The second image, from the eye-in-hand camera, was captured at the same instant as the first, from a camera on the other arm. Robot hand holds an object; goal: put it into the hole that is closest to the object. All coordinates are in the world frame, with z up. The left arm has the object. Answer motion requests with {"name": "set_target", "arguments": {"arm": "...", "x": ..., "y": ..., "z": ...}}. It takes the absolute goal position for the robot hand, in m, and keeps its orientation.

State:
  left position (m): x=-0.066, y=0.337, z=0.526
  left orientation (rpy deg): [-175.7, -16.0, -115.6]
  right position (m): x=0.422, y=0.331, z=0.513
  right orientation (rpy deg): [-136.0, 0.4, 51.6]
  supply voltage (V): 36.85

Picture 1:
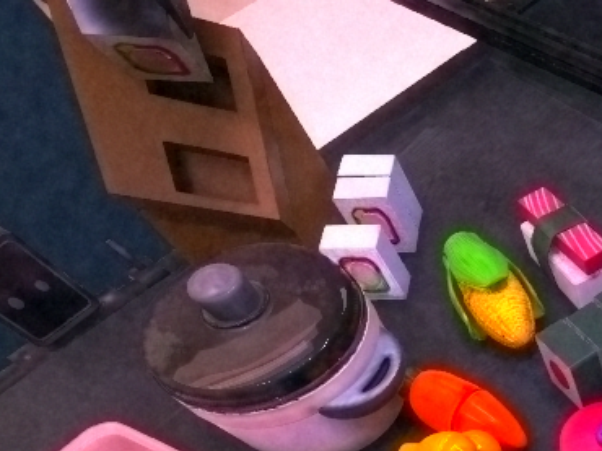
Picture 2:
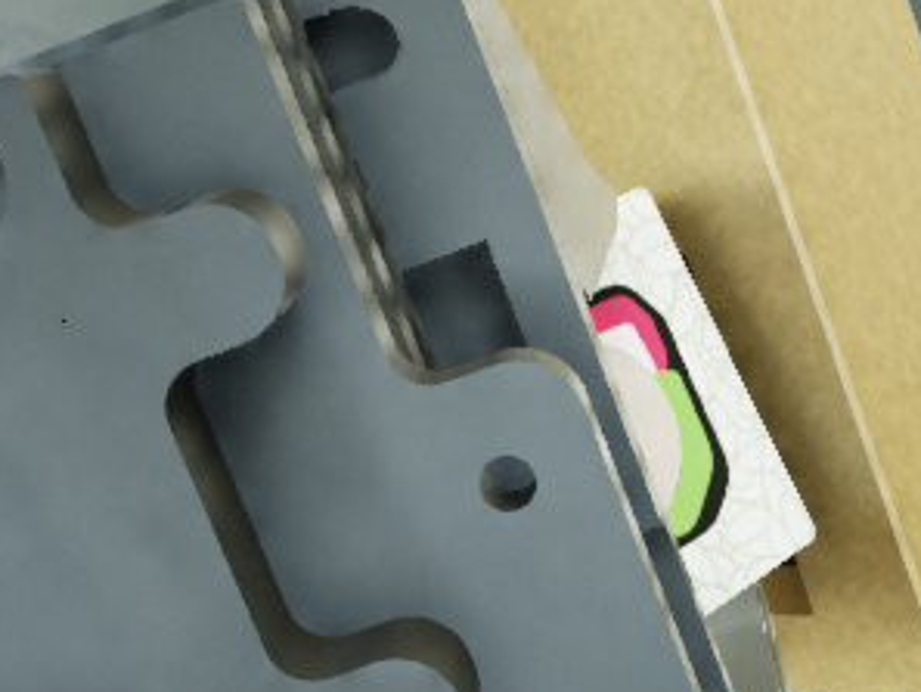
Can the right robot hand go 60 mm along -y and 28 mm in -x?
{"name": "set_target", "arguments": {"arm": "right", "x": 0.394, "y": 0.271, "z": 0.513}}
